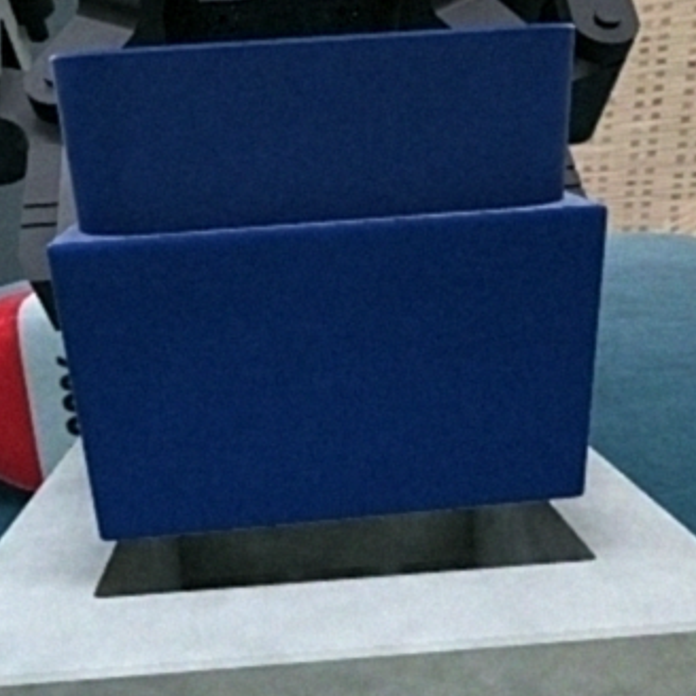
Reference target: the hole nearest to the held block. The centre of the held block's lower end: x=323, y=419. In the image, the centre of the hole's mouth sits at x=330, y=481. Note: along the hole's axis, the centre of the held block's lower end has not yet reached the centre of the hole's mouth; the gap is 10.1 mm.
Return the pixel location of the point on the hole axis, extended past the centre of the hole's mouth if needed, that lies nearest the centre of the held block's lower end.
x=326, y=424
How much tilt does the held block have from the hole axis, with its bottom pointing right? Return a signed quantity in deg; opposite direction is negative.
-0.2
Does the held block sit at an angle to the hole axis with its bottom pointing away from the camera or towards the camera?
away
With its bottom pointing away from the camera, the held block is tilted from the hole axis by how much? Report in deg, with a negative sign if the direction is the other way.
6.6
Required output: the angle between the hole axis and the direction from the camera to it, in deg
67.4°
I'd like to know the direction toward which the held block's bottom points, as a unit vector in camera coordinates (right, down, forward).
[0.06, 0.93, 0.37]
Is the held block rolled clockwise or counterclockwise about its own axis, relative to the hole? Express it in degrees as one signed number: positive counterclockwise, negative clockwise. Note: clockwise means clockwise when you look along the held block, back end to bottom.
1.8
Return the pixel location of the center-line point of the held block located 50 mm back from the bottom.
x=305, y=103
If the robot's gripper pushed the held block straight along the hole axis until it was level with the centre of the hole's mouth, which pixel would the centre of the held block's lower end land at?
x=326, y=475
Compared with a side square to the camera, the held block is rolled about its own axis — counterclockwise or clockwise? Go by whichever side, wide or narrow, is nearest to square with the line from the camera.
counterclockwise
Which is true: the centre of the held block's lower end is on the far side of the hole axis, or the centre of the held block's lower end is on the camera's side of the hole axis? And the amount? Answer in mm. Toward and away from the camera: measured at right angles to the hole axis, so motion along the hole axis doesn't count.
far side, 2.8 mm
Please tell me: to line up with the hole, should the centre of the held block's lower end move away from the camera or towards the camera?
towards
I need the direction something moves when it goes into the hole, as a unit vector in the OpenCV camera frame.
[0.06, 0.96, 0.26]
